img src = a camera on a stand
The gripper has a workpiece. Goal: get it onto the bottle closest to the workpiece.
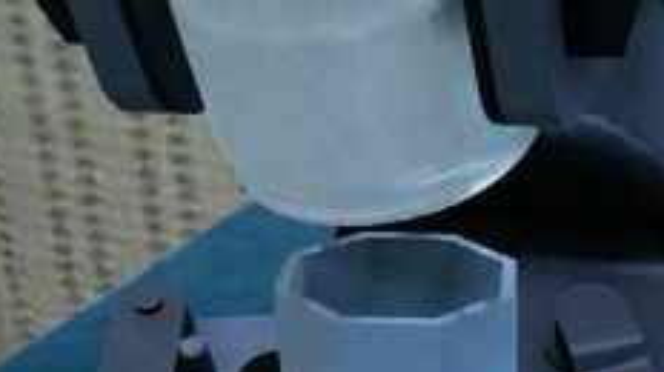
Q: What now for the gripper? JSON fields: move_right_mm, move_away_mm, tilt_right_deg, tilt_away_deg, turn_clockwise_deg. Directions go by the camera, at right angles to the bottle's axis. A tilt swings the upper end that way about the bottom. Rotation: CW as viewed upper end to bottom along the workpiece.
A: {"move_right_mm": 0.1, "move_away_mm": 0.2, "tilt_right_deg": 11, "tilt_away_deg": 15, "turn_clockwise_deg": 0}
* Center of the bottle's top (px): x=398, y=274
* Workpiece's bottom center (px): x=389, y=132
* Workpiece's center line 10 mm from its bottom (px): x=362, y=38
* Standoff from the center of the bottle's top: 15 mm
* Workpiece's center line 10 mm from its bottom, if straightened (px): x=384, y=26
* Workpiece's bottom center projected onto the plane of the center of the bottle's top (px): x=397, y=275
